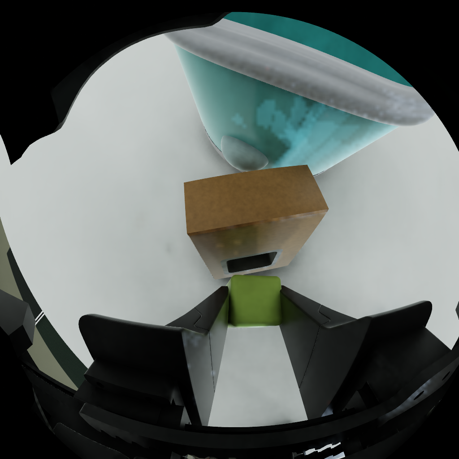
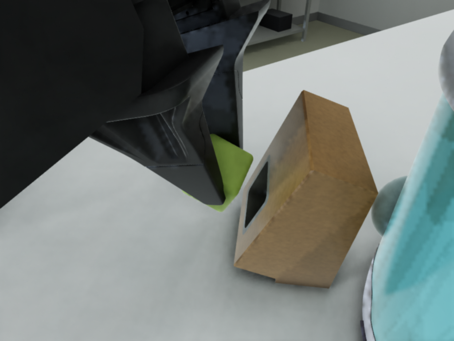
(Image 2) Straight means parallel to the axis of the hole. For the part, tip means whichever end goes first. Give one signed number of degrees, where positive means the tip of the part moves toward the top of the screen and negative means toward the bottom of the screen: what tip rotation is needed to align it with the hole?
10

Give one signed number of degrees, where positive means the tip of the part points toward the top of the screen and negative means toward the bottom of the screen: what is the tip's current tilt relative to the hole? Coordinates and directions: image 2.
-10

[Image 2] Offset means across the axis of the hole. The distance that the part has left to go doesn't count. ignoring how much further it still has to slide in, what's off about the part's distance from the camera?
it's too far

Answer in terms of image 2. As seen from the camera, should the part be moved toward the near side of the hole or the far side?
near

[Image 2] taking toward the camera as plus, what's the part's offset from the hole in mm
-2 mm

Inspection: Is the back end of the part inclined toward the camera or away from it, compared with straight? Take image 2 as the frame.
The back end is inclined 4° away from the camera.

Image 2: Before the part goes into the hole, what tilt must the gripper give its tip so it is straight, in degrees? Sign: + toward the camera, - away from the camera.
-4°

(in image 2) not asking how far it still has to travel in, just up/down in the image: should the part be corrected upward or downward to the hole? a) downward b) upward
a

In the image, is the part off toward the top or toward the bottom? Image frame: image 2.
Top
